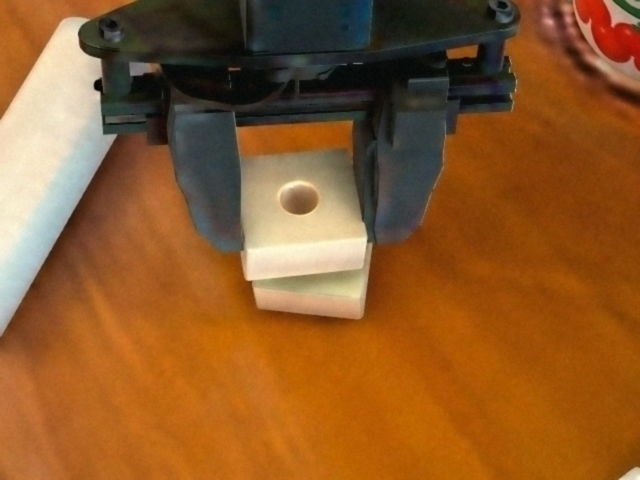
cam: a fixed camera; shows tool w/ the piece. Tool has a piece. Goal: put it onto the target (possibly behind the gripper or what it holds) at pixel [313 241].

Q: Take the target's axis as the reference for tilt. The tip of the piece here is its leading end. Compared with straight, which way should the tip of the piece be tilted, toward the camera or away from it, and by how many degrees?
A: Away from the camera, 8°
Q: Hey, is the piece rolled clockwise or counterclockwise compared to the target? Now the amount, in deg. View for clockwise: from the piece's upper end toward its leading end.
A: counterclockwise, 17°
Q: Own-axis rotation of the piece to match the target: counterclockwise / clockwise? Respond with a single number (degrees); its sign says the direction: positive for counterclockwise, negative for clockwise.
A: -17
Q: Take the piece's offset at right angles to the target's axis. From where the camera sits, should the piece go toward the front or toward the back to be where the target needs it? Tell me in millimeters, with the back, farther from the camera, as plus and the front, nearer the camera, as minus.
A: -1.1 mm
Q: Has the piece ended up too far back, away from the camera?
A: Yes
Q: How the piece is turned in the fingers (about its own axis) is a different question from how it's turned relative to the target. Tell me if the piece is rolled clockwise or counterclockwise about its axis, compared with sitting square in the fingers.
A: counterclockwise
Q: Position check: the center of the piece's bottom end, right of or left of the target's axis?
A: left
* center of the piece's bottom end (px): [296, 229]
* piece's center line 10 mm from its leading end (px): [297, 207]
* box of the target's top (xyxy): [250, 186, 375, 299]
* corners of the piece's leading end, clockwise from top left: [230, 189], [344, 178], [363, 269], [244, 282]
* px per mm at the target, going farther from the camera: 3.4
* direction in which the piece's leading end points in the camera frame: [-0.06, 0.56, 0.83]
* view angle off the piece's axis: 34°
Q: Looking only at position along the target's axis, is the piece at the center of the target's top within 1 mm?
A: no
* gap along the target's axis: 0.0066 m
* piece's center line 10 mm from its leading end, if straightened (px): [293, 212]
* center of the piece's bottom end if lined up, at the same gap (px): [312, 231]
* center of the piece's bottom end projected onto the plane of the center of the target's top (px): [297, 239]
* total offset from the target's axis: 0.0044 m
